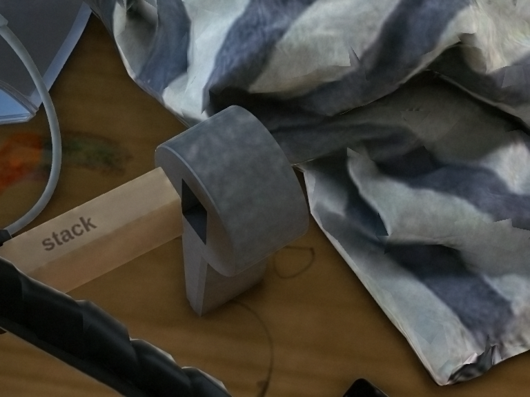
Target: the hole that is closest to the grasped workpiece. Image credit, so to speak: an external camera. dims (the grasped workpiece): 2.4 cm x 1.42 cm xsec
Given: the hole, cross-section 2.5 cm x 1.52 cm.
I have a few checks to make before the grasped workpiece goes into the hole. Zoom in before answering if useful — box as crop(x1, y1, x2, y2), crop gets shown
crop(0, 60, 280, 340)
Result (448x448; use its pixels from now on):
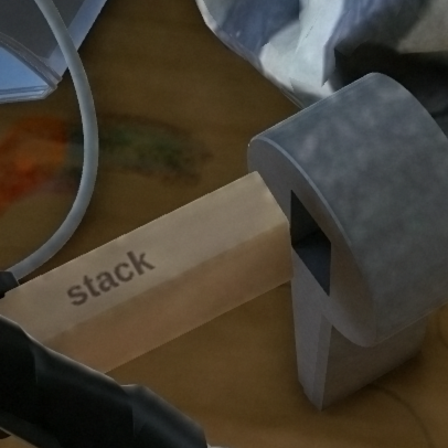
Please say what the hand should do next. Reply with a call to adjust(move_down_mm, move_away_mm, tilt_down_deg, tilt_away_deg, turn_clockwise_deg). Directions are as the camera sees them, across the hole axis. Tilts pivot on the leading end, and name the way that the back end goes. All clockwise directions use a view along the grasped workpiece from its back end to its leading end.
adjust(6.9, 10.0, 3, -4, 2)
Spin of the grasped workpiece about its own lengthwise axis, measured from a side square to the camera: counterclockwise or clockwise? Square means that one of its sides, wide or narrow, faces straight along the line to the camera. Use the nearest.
counterclockwise
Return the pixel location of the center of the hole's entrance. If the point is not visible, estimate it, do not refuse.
[310, 243]
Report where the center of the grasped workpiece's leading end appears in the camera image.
[276, 224]
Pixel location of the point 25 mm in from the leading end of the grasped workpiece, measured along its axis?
[167, 278]
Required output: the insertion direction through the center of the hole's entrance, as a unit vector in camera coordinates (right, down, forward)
[0.82, -0.48, 0.31]
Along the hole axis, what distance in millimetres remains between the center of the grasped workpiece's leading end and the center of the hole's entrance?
7 mm
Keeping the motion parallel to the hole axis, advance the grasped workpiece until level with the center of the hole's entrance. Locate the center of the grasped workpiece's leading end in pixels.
[304, 208]
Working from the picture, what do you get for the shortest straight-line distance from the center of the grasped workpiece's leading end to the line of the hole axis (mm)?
12
